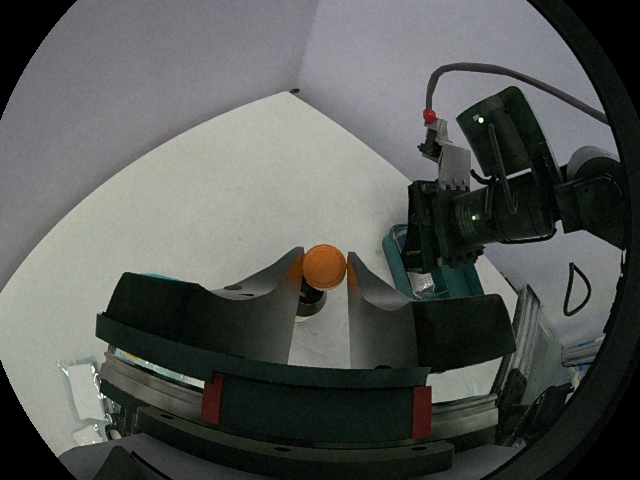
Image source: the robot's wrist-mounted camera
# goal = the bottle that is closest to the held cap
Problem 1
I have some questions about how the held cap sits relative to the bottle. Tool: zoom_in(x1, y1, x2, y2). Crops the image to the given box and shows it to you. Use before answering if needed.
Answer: zoom_in(280, 220, 380, 320)
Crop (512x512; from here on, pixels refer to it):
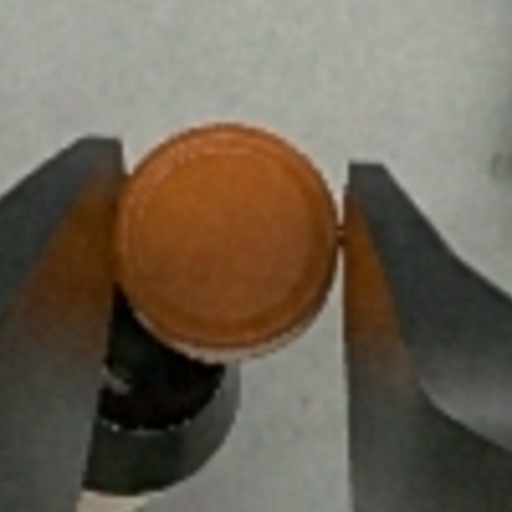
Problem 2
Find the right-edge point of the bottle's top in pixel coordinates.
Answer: (237, 325)
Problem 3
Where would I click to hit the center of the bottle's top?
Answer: (162, 320)
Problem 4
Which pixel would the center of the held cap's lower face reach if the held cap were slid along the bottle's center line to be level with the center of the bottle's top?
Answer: (179, 315)
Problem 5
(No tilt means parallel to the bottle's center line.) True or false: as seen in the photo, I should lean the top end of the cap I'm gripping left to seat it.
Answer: False
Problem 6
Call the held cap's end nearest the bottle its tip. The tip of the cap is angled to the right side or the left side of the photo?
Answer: It is angled to the right side.
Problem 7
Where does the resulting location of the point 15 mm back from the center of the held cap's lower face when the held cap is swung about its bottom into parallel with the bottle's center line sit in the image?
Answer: (260, 214)
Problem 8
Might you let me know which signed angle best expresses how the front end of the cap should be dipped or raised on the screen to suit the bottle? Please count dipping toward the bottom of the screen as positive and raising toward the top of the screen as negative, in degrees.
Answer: +11.1°
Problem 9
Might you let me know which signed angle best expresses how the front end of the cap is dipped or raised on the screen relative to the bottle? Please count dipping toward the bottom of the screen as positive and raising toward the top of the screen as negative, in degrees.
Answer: -11.1°
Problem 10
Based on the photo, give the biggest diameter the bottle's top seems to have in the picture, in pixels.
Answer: 155 px
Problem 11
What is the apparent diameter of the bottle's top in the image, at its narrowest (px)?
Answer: 143 px
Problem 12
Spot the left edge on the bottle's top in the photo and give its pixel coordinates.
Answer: (85, 314)
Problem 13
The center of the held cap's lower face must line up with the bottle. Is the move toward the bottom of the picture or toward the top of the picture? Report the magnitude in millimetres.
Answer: down, 1 mm
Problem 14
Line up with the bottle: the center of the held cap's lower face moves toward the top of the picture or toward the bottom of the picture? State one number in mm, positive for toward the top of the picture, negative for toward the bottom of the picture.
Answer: -1
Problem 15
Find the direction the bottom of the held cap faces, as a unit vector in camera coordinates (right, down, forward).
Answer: [0.05, 0.27, 0.96]
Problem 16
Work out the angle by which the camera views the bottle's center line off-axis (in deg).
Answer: 20.5°
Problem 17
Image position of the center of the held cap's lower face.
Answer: (228, 254)
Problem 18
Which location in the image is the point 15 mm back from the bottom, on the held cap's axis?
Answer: (224, 236)
